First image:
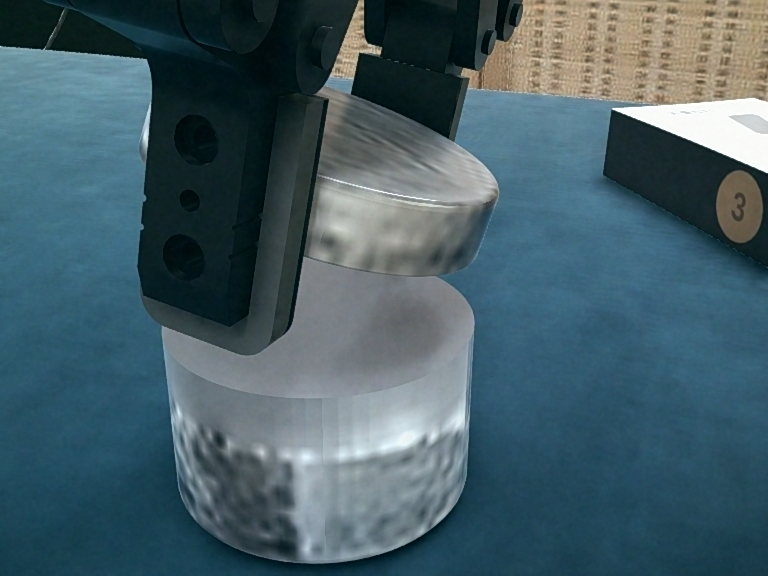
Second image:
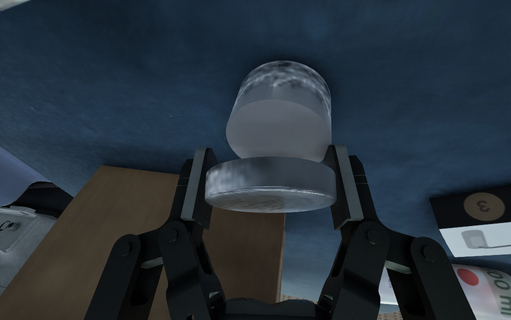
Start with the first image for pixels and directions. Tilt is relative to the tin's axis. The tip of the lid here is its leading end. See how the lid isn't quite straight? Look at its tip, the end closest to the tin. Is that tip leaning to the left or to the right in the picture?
Left
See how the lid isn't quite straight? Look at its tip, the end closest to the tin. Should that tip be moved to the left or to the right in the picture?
Right
